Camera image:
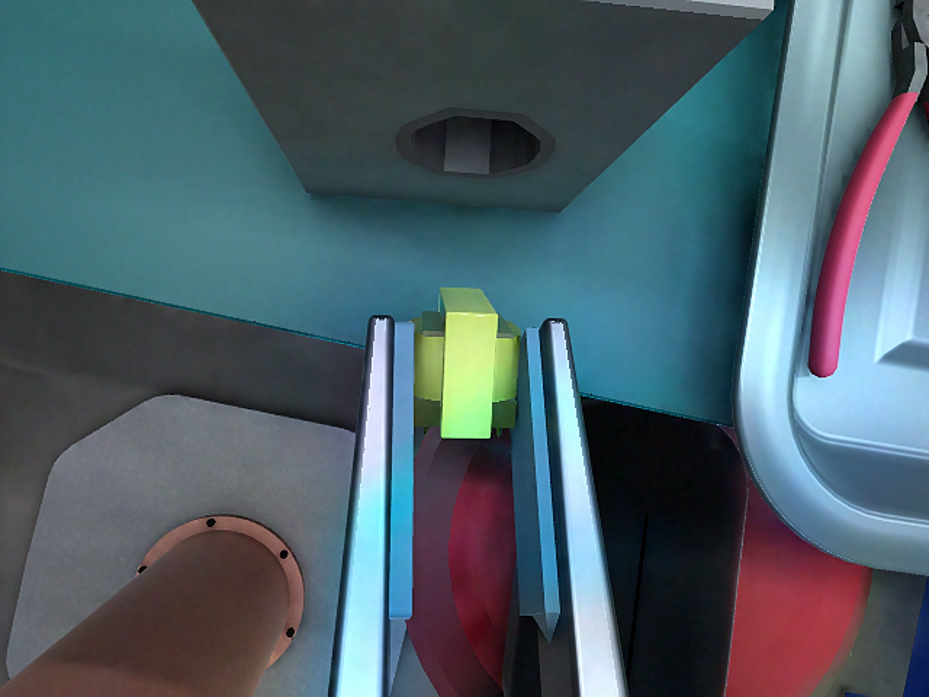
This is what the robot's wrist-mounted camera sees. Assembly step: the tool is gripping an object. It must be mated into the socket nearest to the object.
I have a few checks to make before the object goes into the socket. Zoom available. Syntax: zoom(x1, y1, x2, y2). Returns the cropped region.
zoom(230, 50, 670, 490)
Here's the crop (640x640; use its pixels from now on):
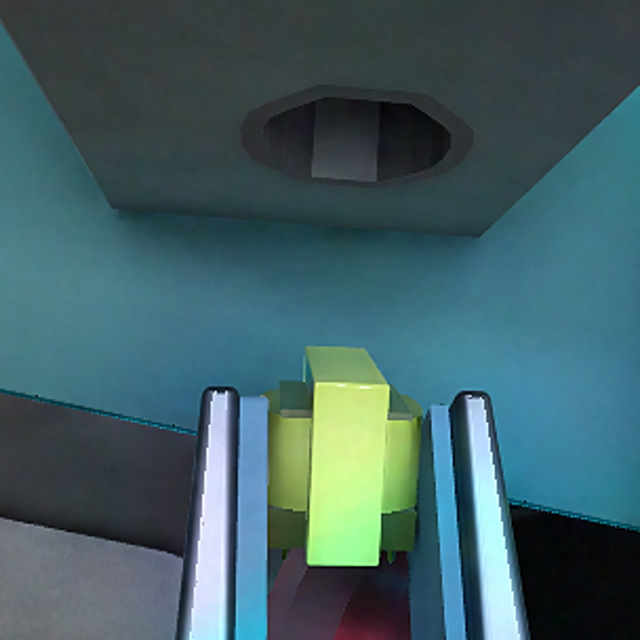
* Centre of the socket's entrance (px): [355, 144]
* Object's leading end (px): [342, 362]
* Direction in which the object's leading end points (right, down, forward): [0.05, -0.97, -0.24]
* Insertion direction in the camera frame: [0.06, -1.00, 0.02]
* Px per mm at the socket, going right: 8.3

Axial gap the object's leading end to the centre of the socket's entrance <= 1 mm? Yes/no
No
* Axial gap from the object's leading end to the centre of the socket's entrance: 26.5 mm
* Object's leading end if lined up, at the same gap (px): [343, 364]
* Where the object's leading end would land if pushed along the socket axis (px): [355, 138]

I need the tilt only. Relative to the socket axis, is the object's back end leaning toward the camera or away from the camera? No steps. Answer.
Away

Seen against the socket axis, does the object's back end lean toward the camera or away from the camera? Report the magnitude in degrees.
Away, 15 degrees

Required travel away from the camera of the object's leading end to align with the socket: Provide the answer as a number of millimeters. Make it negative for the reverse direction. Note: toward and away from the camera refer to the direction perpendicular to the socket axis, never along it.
2.4

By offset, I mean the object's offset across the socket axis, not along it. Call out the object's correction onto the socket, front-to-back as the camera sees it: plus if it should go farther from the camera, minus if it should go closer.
+2.4 mm
